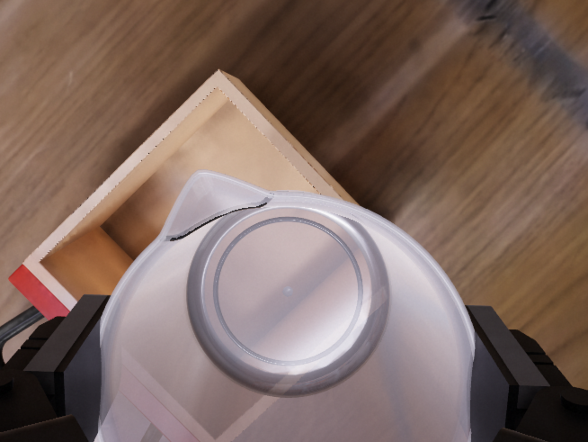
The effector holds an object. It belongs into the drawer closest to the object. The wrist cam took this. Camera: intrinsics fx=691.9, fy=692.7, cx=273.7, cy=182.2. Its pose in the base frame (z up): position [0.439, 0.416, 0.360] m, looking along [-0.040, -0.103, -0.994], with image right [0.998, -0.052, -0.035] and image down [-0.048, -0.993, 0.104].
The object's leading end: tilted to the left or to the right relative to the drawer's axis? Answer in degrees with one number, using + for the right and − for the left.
0
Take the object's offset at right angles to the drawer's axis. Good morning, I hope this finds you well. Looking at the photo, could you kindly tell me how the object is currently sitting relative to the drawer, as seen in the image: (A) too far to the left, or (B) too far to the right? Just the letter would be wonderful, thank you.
B
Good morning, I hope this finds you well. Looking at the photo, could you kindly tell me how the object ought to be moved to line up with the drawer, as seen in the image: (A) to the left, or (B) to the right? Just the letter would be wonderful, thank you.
A
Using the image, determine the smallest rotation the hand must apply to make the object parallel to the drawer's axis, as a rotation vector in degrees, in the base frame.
[4, -1, 0]
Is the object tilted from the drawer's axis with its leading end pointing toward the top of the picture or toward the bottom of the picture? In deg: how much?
down, 4°
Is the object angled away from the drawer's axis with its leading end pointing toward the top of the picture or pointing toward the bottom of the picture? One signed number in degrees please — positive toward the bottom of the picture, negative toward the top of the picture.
4
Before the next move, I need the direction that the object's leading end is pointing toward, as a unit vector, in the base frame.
[-0.01, -0.07, -1.00]
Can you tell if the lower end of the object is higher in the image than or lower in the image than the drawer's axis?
higher
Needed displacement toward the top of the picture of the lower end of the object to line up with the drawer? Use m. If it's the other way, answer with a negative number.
-0.0038
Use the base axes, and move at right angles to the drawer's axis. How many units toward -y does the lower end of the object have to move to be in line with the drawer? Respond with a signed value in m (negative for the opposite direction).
0.0022
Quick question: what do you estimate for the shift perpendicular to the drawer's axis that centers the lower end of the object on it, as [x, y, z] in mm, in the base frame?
[-29.7, -2.2, 0.0]
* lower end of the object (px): (287, 291)
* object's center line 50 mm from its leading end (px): (286, 328)
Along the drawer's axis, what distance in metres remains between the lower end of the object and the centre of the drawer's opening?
Unclear when looking along the axis: about 0.0360 to 0.0650 m. A look from the side would help.
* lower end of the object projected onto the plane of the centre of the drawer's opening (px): (289, 259)
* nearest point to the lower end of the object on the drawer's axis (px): (198, 301)
